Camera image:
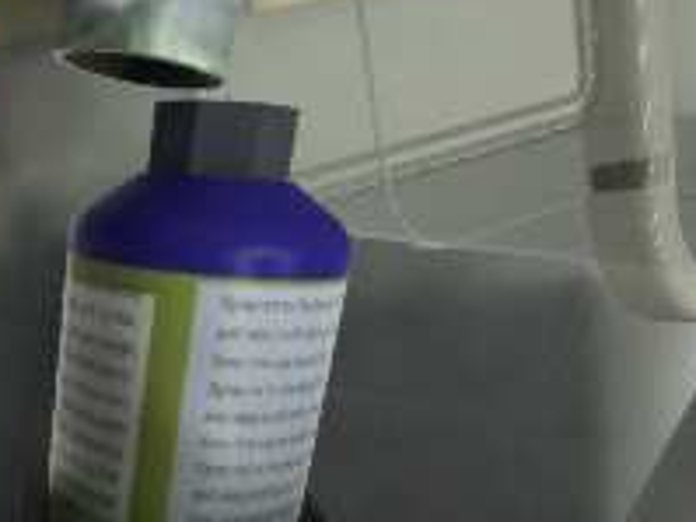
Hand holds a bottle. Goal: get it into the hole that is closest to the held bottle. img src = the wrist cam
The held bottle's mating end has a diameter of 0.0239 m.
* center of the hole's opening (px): (136, 70)
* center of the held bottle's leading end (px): (224, 107)
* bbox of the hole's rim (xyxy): [61, 50, 212, 87]
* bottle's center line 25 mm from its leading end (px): (204, 251)
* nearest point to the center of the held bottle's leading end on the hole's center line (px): (131, 92)
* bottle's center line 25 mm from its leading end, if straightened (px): (189, 249)
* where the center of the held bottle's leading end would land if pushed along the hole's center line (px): (230, 84)
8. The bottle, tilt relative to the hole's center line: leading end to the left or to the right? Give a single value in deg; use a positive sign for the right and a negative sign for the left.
-6
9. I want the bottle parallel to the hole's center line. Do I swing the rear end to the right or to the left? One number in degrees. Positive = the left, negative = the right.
+6
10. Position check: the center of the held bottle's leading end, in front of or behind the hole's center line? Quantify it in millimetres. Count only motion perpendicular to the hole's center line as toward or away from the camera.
Hard to tell from this view: probably between 13.0 mm in front and 2.0 mm behind. I'd look again from closer, or from another side.
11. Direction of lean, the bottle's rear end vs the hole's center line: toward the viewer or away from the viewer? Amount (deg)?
3° away
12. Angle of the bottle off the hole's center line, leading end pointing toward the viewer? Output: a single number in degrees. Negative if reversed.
+3
